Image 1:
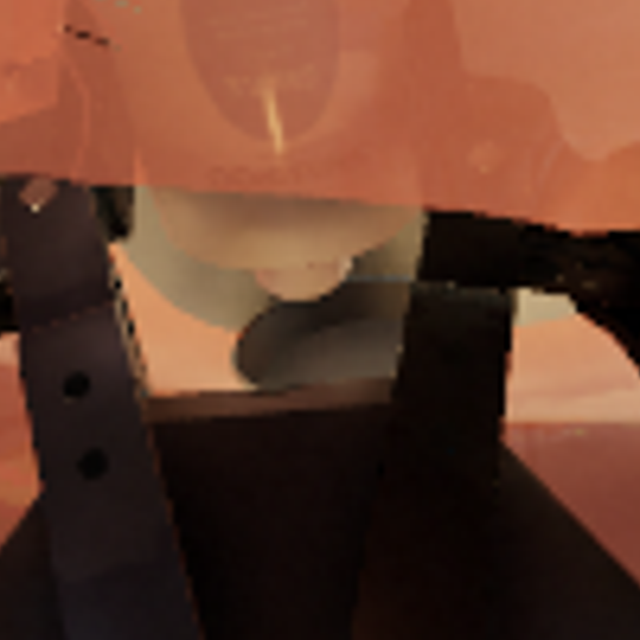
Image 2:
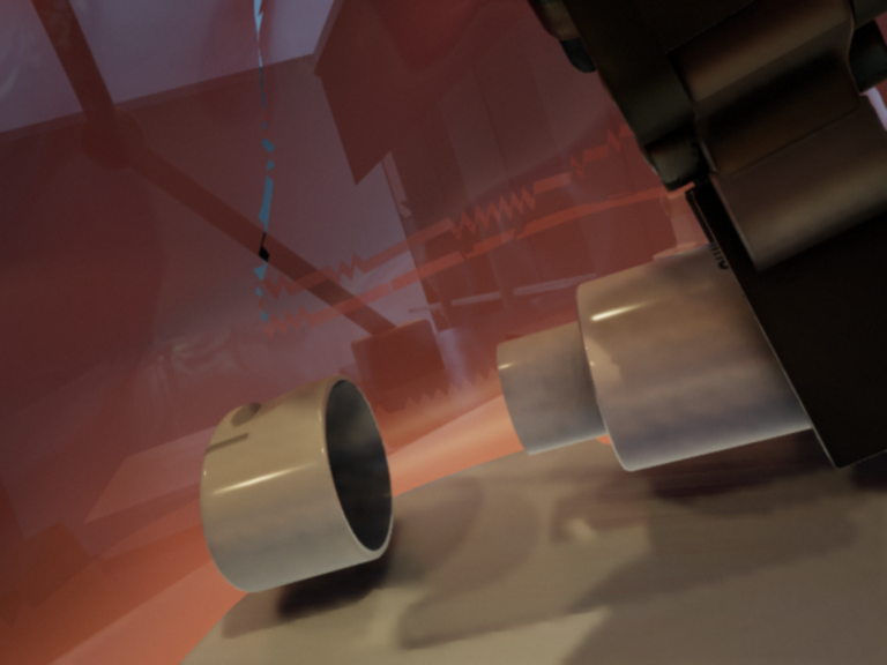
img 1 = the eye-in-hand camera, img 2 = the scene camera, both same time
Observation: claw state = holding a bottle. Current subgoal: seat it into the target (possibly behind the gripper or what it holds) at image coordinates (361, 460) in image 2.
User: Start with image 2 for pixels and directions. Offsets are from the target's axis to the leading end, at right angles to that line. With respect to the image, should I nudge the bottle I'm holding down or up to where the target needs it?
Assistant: down

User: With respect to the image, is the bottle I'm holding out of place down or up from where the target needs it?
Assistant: up

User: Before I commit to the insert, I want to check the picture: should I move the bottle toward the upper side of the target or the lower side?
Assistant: Move it toward the lower side in the picture.

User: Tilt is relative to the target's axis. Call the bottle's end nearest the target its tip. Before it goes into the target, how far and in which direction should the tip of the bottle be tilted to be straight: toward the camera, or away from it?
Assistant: 9° toward the camera

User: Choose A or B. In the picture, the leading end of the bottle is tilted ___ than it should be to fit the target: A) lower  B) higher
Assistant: B

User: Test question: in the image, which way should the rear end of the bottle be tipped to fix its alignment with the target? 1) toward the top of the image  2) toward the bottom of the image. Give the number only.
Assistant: 1

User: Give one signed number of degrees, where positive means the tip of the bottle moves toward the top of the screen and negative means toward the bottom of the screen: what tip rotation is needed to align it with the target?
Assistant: -2
